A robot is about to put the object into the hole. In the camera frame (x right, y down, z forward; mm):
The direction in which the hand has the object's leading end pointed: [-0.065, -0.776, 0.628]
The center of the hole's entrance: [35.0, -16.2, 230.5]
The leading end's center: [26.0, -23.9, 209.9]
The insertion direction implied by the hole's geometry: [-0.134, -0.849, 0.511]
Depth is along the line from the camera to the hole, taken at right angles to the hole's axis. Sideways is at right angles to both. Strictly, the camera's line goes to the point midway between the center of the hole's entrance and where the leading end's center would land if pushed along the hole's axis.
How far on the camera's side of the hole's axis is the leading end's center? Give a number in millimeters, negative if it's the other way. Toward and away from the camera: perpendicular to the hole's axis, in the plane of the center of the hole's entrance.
+23.3
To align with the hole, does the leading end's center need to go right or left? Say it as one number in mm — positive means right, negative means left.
+3.5
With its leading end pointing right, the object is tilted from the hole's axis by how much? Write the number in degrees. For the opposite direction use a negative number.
+2
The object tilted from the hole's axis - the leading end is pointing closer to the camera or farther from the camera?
Farther
